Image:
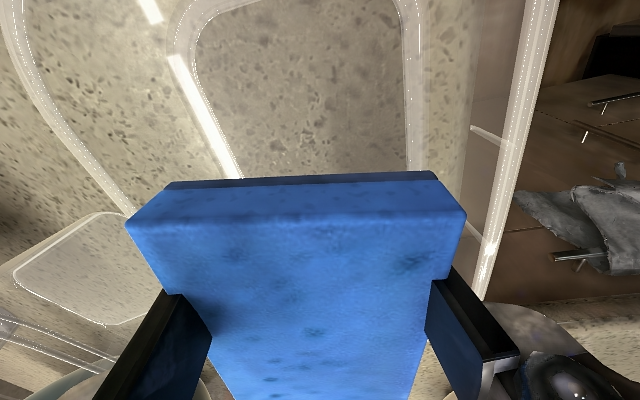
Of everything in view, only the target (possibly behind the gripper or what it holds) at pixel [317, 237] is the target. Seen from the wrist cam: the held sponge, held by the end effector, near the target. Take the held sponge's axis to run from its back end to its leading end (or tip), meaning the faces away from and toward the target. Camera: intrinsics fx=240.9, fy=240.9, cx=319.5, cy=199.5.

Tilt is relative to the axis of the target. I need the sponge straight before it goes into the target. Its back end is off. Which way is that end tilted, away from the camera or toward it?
Toward the camera.
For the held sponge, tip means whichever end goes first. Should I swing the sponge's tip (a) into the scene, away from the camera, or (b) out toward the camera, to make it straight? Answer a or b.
b
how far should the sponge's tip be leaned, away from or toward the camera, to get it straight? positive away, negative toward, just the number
-3°
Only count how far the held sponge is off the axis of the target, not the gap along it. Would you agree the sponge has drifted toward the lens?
No
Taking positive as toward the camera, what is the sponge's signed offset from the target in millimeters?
-24.9 mm
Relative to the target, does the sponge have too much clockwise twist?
Yes.
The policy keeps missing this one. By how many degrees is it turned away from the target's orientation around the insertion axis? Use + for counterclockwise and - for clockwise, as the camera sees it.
-10°
